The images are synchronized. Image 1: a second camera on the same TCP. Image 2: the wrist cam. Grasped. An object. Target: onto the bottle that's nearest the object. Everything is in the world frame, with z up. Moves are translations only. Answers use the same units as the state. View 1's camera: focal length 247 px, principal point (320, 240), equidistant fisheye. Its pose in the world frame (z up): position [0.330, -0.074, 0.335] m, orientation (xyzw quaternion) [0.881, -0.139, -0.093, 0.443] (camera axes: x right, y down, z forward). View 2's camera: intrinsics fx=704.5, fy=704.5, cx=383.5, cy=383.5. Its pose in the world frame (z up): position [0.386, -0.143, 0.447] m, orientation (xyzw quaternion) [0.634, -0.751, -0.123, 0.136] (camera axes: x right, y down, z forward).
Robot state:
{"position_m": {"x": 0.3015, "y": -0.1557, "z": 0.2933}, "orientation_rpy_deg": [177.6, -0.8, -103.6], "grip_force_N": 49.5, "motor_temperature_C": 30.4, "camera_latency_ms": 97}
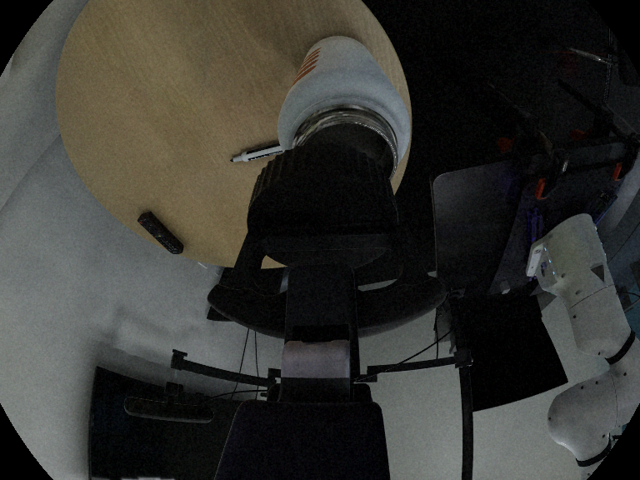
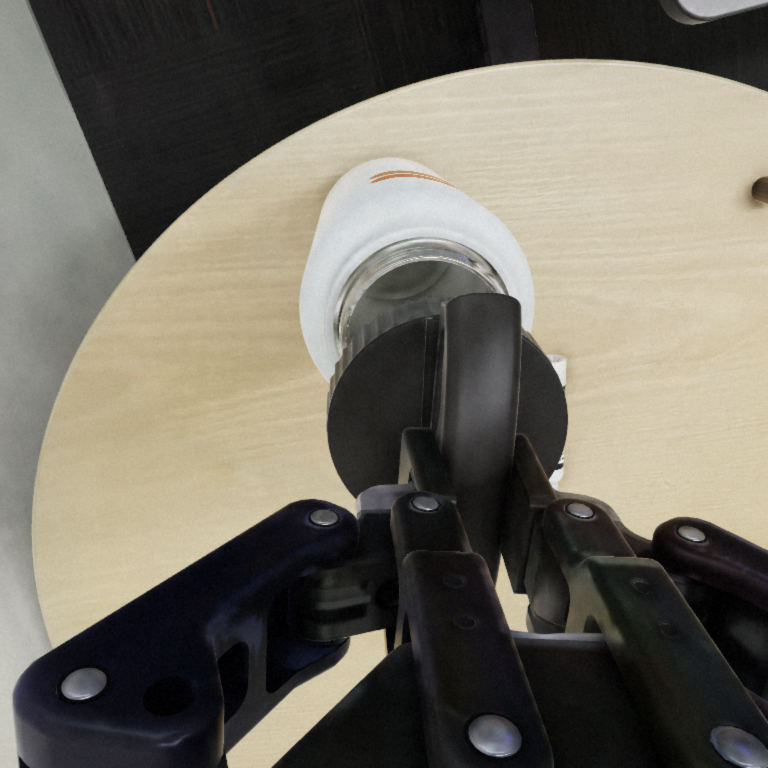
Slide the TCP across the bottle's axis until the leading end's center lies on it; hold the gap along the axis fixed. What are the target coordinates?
{"x": 0.3140, "y": -0.1563, "z": 0.2933}

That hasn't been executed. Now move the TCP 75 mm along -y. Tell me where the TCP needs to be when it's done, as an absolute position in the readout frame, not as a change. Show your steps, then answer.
Now at {"x": 0.3015, "y": -0.1557, "z": 0.2933}
Move by {"x": 0.0000, "y": -0.0750, "z": 0.0000}
x: 0.3015 + 0.0000 = 0.3015
y: -0.1557 - 0.0750 = -0.2307
z: 0.2933 + 0.0000 = 0.2933
Answer: {"x": 0.3015, "y": -0.2307, "z": 0.2933}
